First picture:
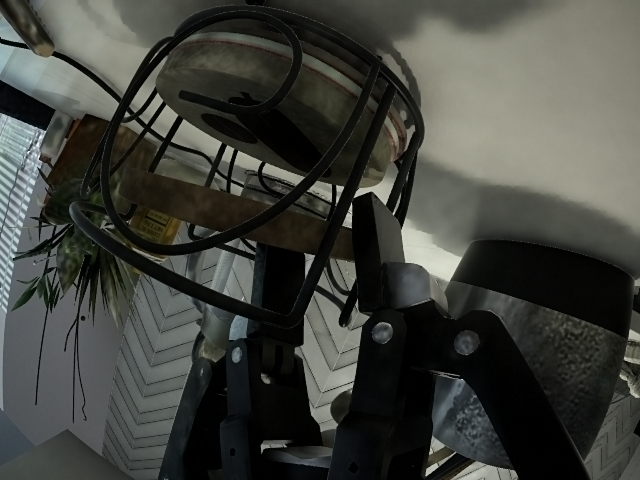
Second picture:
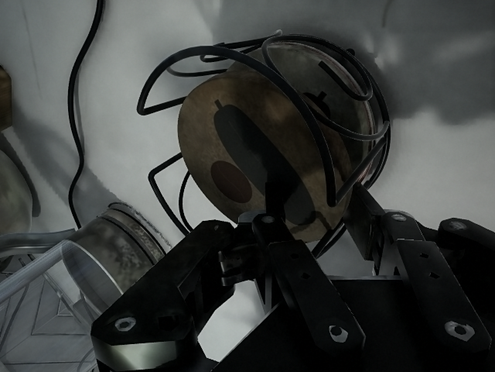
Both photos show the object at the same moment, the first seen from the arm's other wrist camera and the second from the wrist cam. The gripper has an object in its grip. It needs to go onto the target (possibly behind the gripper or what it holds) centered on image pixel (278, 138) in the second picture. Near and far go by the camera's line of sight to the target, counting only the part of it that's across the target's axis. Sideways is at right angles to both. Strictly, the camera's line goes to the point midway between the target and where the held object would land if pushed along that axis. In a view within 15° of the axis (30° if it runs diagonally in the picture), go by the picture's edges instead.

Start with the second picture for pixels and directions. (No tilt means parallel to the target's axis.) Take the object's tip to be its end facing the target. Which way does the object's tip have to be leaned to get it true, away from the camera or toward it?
Away
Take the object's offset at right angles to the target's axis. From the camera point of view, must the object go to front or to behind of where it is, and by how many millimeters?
To behind, 1.3 mm
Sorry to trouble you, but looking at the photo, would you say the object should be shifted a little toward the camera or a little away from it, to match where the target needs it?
away
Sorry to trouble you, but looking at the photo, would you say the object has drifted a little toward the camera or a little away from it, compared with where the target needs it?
toward
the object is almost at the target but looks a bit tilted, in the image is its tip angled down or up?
its tip is angled up.
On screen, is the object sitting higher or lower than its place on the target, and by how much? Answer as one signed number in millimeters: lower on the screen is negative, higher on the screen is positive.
-5.2 mm
